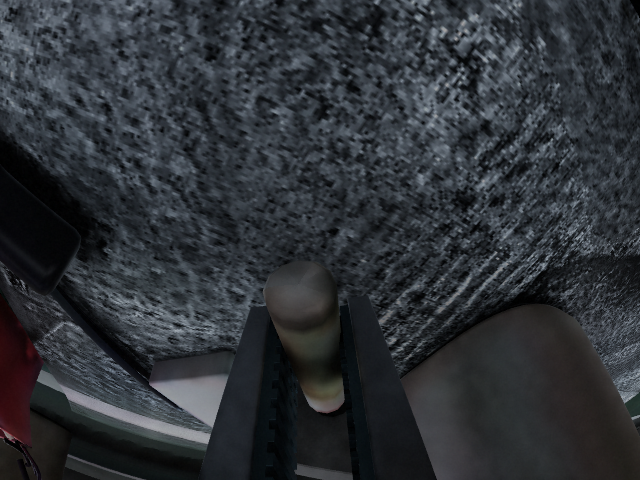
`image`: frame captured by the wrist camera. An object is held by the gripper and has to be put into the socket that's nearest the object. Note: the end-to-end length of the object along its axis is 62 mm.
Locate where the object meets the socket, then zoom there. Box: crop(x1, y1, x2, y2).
crop(240, 290, 390, 440)
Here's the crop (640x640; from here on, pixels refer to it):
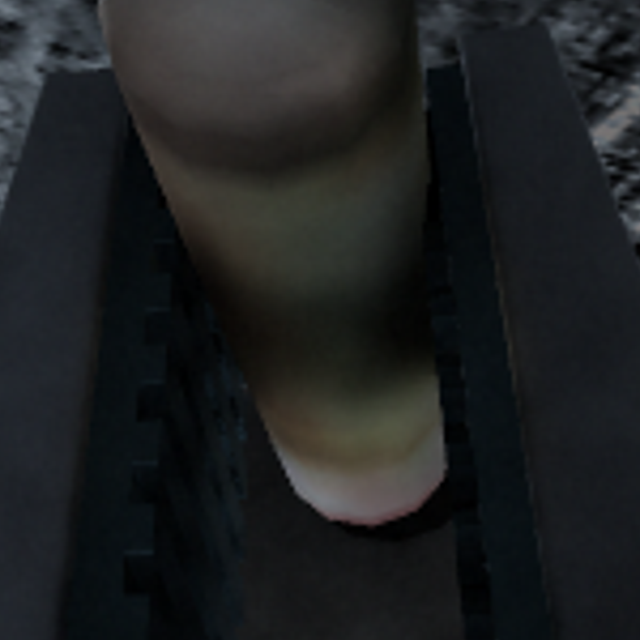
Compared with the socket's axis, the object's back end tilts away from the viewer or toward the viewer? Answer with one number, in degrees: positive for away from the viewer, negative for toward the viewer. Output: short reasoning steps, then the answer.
Leading end at (367, 451)
50 mm back along its center line: (285, 127)
If it were straight, that would be at (285, 26)
The difference has a component of 95.5 px toward the viewer
At about 16.19 px/mm, that's 95.5 / 16.19 = 5.9 mm
Its back end leans asin(5.9 / 50) = 7° that way, so its leading end points away from the viewer
=> -7
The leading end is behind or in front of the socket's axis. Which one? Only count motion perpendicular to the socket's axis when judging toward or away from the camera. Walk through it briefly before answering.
Leading end at (367, 451), socket at (391, 460)
Gap along the axis ≈ 4.0 mm
Pushed straight in, it lands at (371, 471)
Its miss has a component of 7.0 px toward the viewer
Scale that way ≈ 11.27 px/mm
Offset = 7.0 / 11.27 = 0.6 mm
=> In front
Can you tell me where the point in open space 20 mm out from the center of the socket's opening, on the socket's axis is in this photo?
(372, 344)
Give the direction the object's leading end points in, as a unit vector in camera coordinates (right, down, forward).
[0.09, 0.69, 0.71]
